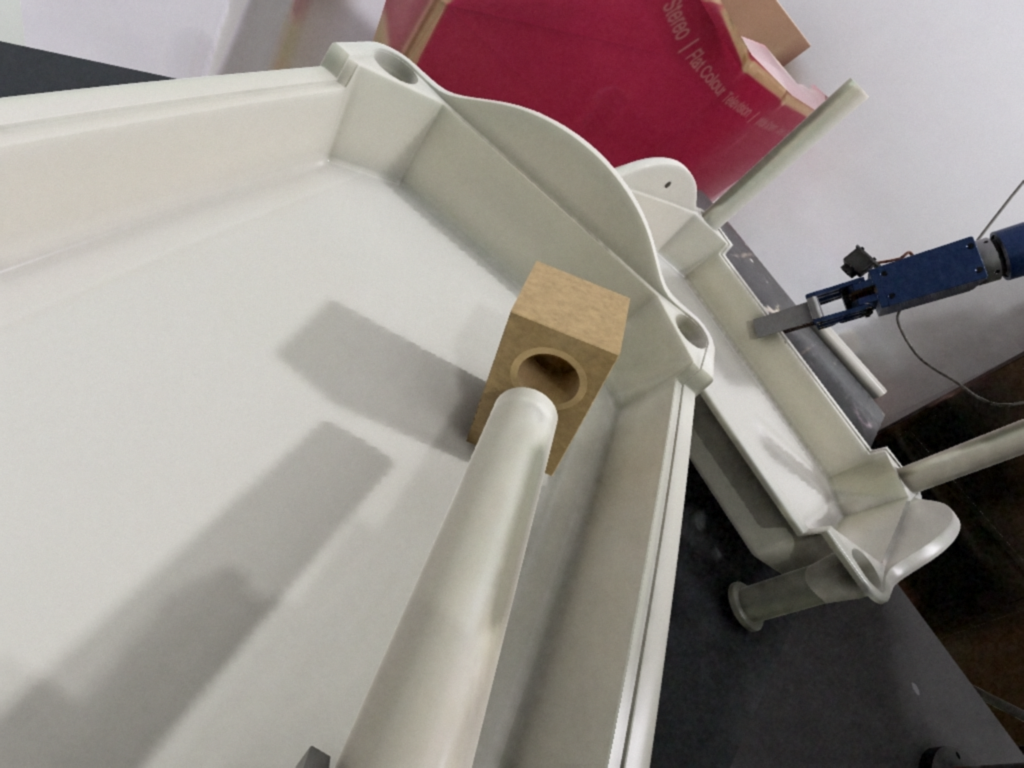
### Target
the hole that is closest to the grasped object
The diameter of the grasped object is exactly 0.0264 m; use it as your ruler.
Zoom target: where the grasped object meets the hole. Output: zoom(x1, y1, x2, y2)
zoom(300, 340, 660, 700)
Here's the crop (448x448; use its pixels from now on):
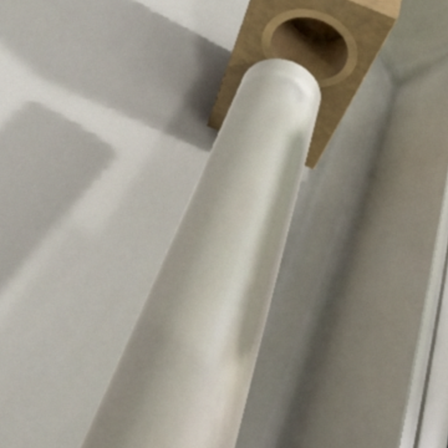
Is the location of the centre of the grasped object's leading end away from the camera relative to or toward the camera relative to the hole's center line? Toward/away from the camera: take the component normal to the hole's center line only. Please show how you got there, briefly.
Leading end at x=280, y=92, hole at x=308, y=49
Gap along the axis ≈ 18.9 mm
Pushed straight in, it lands at x=293, y=57
Its miss has a component of 12.0 px away from the camera
Scale that way ≈ 2.21 px/mm
Offset = 12.0 / 2.21 = 5.4 mm
Answer: Away
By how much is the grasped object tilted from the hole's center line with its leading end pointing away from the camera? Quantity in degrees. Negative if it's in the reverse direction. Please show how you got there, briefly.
Leading end at x=280, y=92
50 mm back along its center line: x=244, y=199
If it were straight, that would be at x=236, y=213
The difference has a component of 14.7 px toward the camera
At about 2.25 px/mm, that's 14.7 / 2.25 = 6.5 mm
Its rear end leans asin(6.5 / 50) = 7° that way, so its leading end points away from the camera
Answer: 7
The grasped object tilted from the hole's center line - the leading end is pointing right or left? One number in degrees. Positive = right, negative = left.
-1
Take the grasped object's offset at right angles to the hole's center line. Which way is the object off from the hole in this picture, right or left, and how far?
Left, 4.1 mm
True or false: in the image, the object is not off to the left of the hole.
False
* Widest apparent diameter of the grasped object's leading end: 81 px
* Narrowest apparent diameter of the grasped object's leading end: 65 px
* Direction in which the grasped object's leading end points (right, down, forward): [0.21, -0.51, 0.83]
